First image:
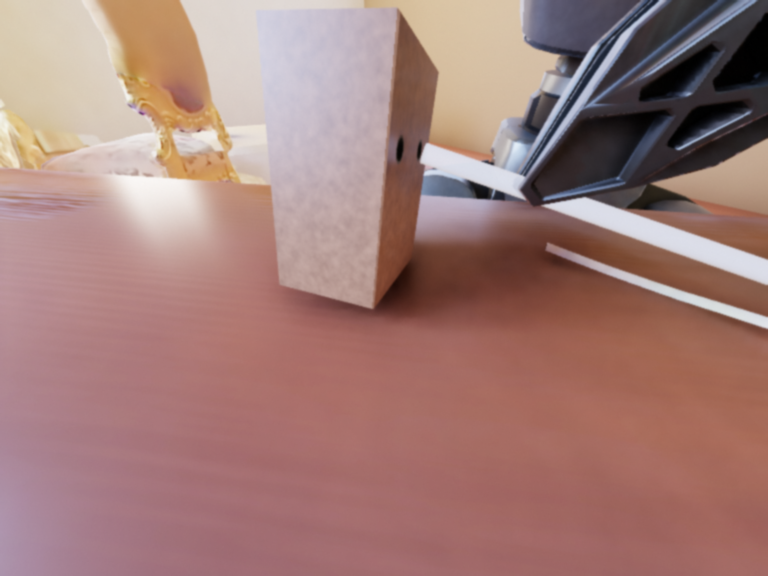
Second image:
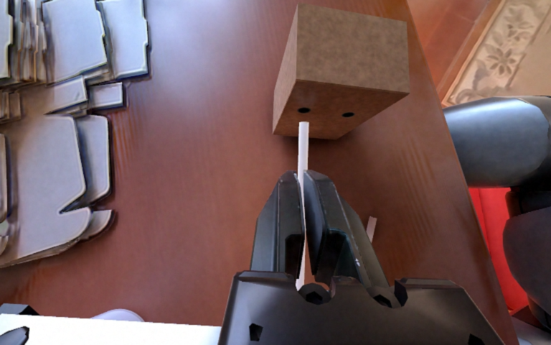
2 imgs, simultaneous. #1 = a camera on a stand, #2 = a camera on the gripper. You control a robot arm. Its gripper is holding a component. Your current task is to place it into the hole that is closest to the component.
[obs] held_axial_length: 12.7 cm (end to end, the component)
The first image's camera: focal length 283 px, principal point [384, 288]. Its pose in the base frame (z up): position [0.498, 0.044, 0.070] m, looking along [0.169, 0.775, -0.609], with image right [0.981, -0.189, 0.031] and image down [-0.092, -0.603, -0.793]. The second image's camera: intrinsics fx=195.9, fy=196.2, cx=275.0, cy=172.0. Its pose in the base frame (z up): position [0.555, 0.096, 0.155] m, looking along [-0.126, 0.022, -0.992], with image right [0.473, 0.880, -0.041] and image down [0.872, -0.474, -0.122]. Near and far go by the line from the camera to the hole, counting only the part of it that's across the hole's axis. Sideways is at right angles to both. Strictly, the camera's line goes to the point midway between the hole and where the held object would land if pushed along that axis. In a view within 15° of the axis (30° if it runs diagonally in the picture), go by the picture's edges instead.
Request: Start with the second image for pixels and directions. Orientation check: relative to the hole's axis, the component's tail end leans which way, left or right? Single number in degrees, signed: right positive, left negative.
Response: 0
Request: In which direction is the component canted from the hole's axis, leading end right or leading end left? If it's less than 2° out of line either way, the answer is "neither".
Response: neither
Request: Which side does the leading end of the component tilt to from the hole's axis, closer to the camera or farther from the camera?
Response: Closer
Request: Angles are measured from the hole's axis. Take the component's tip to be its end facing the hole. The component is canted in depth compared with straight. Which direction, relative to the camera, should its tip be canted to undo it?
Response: Away from the camera
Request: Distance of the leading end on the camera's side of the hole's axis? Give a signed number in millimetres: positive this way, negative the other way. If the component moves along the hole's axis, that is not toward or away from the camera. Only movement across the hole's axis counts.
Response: -0.2
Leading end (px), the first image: [423, 153]
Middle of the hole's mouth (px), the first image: [400, 149]
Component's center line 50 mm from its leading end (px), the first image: [606, 216]
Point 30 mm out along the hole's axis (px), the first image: [513, 162]
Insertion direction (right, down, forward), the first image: [-0.94, -0.22, 0.25]
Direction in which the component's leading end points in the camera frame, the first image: [-0.92, -0.37, 0.11]
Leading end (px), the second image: [304, 122]
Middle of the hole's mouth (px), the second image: [303, 110]
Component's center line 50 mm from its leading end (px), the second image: [301, 213]
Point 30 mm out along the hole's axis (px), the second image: [302, 165]
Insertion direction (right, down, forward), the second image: [0.04, -0.99, 0.12]
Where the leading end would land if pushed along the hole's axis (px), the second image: [304, 110]
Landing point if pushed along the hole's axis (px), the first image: [400, 150]
